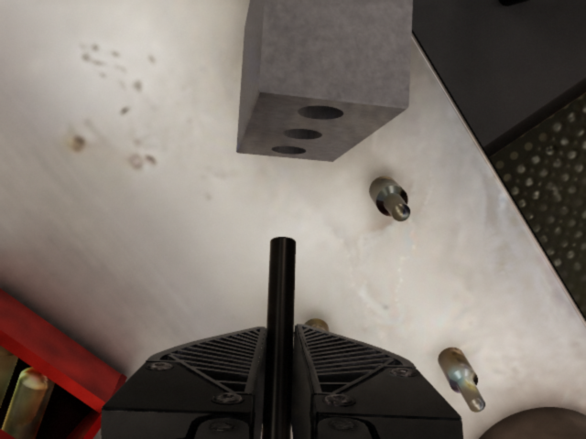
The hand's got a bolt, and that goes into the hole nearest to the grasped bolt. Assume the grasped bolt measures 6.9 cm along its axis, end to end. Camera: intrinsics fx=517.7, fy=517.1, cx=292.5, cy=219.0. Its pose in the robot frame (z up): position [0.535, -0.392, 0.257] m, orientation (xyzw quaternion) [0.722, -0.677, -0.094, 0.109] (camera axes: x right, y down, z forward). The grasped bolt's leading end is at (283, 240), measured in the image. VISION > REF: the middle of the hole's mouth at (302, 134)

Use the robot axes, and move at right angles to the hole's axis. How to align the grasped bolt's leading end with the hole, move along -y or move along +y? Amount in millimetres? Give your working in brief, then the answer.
Move right ≈ 4.2 mm, along [0.01, -1.00, 0.02]
Move farther from the camera ≈ -0.3 mm, along [-0.36, -0.03, -0.93]
y: 4.2 × -1.0 + -0.3 × -0.03 = -4.2 mm
Final answer: -y, 4.2 mm

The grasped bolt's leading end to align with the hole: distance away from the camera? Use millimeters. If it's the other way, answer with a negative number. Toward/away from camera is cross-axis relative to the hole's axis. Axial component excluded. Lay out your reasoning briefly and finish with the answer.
Leading end at (283, 240), hole at (302, 134)
Gap along the axis ≈ 34.2 mm
Pushed straight in, it lands at (289, 133)
Its miss has a component of 0.2 px farther from the camera
Scale that way ≈ 0.78 px/mm
Offset = 0.2 / 0.78 = 0.3 mm
Final answer: -0.3

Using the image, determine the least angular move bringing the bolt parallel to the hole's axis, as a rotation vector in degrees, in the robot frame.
[0, -13, -1]

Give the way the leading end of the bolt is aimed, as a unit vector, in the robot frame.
[0.82, 0.02, -0.57]

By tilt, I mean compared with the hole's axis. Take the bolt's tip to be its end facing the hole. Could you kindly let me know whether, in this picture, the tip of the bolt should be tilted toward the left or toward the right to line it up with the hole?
The tip should be tilted toward the right.

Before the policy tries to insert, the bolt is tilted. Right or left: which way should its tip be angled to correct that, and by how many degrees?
Right, 2 degrees

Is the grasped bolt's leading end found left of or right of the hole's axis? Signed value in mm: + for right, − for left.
-4.2

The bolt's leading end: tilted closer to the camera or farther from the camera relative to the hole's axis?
Farther
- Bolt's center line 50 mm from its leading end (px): (277, 408)
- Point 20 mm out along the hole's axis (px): (298, 196)
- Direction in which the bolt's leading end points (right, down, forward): [0.03, -0.95, 0.31]
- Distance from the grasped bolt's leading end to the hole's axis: 4.2 mm
